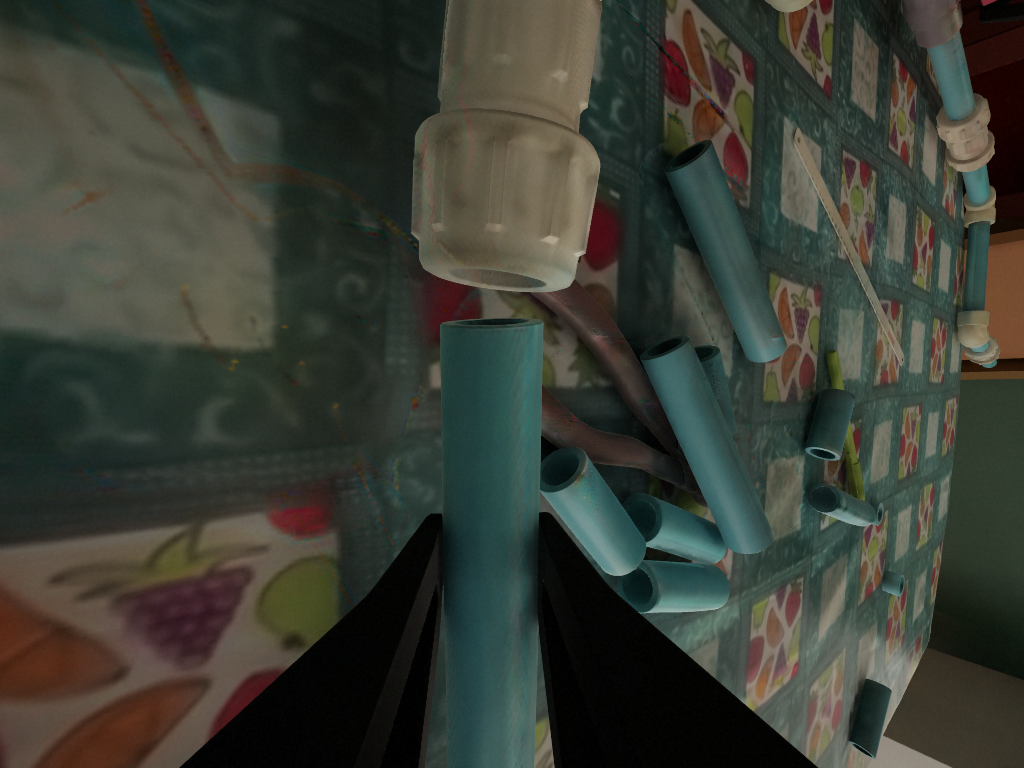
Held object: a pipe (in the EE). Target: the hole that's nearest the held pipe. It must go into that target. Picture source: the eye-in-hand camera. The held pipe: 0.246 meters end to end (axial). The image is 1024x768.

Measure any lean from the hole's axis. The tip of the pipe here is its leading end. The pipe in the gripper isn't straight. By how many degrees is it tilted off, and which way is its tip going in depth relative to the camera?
7°, tip toward the camera

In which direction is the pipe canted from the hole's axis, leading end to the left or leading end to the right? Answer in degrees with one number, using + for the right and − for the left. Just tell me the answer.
-6

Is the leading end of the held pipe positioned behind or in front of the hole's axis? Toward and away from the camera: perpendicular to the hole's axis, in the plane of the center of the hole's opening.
In front

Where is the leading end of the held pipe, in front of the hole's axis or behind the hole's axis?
In front

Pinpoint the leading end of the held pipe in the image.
[491, 318]

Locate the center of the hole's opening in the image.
[497, 279]

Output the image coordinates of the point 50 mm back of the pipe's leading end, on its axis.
[490, 545]

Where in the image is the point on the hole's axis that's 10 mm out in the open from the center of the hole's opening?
[492, 323]

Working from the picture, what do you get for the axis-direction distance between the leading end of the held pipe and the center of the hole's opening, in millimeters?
10 mm

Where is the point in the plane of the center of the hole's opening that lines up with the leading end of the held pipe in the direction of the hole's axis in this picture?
[497, 269]

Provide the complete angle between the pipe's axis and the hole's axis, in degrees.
9°
